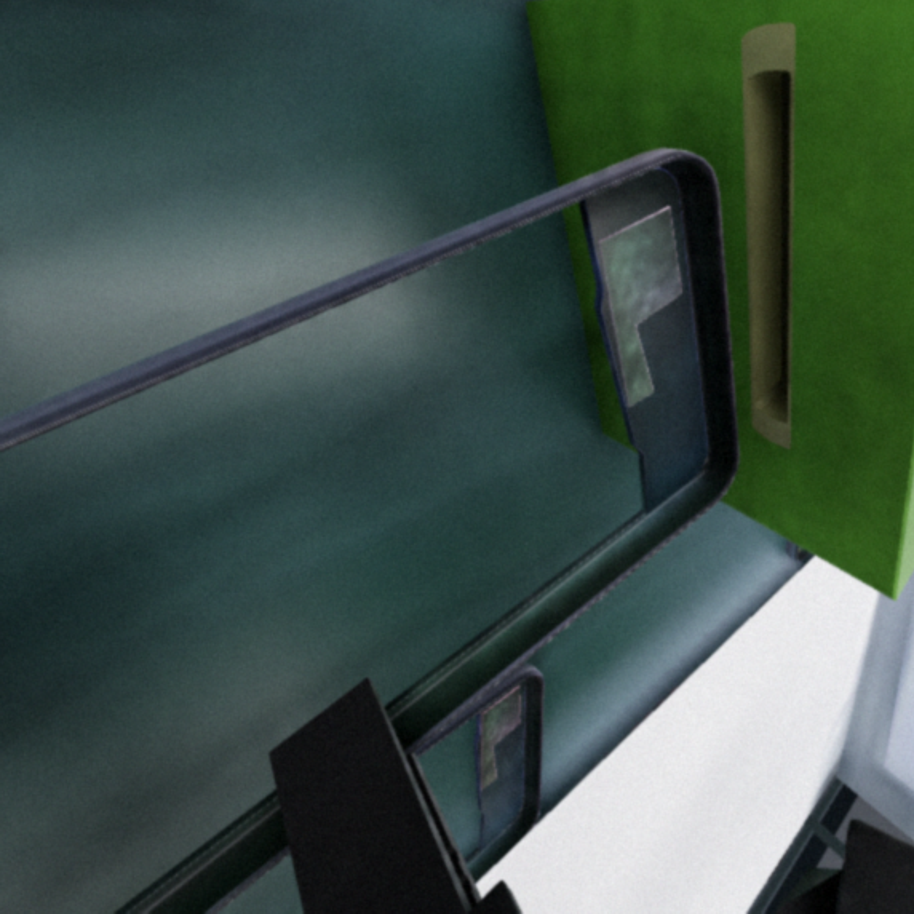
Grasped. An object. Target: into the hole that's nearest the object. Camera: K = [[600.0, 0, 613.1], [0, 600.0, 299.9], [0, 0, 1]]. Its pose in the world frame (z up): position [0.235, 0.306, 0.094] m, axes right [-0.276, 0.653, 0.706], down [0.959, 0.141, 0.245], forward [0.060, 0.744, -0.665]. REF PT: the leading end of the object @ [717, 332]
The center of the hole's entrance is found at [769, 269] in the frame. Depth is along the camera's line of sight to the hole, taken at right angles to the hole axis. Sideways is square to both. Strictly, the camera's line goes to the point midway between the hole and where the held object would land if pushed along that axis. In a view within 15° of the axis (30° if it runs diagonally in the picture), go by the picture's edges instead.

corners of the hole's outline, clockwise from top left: [746, 70], [790, 70], [787, 424], [754, 410]
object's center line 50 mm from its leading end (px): [486, 480]
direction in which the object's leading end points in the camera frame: [0.78, -0.43, 0.45]
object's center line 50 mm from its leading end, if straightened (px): [507, 491]
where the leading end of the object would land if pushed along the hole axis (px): [773, 290]
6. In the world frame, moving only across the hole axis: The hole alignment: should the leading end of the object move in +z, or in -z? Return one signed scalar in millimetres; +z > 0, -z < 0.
-1
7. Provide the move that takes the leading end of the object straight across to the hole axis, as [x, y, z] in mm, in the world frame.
[-3.8, -2.5, -1.0]
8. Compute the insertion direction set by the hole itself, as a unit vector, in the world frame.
[-0.56, 0.83, 0.00]
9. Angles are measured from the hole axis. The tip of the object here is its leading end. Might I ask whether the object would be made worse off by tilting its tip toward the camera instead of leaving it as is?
Yes
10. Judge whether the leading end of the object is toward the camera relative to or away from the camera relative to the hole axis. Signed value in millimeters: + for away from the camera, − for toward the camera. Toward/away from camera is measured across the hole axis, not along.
2
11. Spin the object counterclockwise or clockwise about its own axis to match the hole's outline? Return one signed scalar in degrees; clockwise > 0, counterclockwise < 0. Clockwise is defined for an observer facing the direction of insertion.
-1
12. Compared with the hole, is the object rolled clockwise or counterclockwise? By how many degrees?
clockwise, 1°
